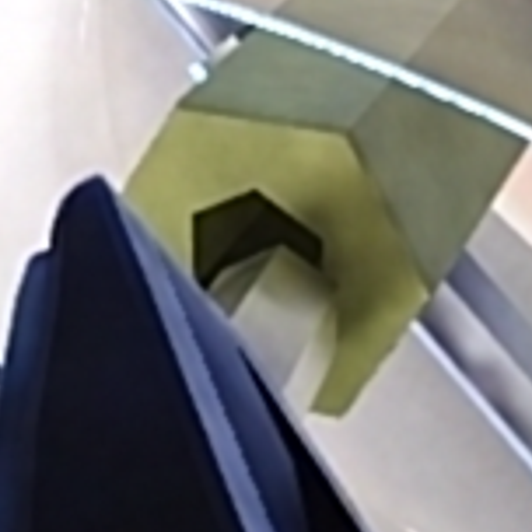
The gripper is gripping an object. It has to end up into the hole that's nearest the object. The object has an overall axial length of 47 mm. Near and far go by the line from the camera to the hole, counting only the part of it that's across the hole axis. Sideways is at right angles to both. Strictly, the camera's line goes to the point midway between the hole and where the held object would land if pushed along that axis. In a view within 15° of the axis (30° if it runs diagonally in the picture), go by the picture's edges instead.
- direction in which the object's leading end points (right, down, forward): [0.23, -0.09, 0.97]
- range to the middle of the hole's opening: 9.0 cm
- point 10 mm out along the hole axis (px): (162, 378)
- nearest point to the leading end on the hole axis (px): (246, 277)
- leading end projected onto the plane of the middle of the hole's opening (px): (289, 297)
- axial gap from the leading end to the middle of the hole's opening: 1.2 mm
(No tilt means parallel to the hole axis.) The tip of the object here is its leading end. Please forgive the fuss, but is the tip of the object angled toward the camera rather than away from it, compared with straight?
No
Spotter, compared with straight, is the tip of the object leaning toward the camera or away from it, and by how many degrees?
Away from the camera, 15°
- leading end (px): (279, 310)
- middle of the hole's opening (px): (257, 264)
